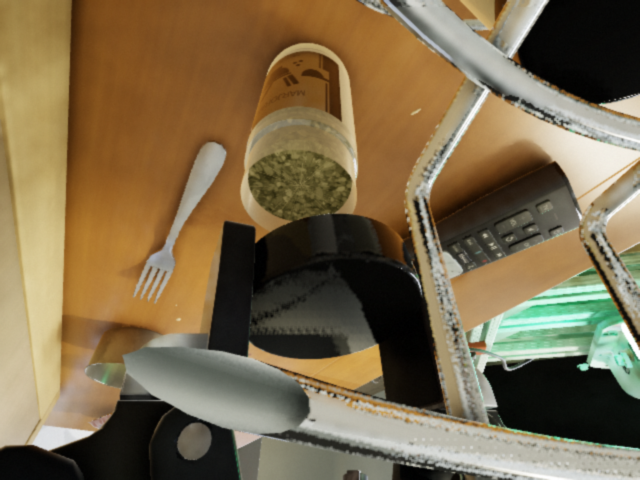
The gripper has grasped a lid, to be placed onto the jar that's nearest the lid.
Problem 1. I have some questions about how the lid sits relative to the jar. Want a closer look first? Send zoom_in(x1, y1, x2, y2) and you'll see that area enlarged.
zoom_in(200, 100, 490, 390)
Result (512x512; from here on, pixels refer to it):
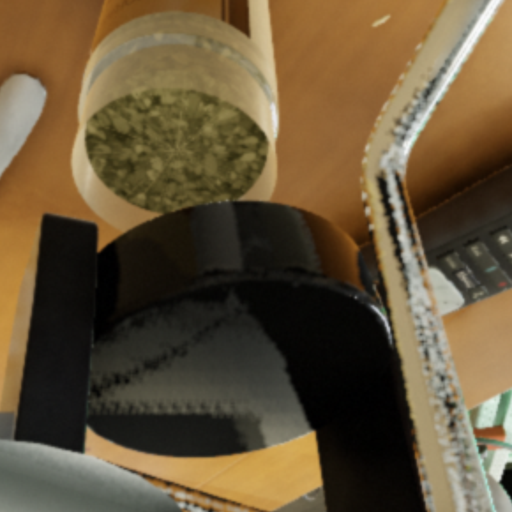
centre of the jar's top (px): (176, 150)
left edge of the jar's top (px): (84, 146)
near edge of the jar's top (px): (177, 69)
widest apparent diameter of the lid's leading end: 302 px
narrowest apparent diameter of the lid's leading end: 187 px
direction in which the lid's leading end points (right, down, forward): [-0.14, -0.71, 0.69]
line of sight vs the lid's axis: 53°
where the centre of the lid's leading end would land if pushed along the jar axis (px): (221, 139)
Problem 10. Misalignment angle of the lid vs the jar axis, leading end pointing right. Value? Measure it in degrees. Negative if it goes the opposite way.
-8
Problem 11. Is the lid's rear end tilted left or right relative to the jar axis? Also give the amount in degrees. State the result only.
right, 8°
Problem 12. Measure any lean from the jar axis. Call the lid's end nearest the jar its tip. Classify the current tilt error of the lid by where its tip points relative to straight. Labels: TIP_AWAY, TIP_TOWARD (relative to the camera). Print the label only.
TIP_AWAY
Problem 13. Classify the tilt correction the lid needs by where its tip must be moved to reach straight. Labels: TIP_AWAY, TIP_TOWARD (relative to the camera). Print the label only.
TIP_TOWARD
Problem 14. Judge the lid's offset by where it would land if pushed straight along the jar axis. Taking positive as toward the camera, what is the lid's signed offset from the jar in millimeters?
+3.3 mm
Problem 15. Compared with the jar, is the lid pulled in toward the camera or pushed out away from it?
Pulled in
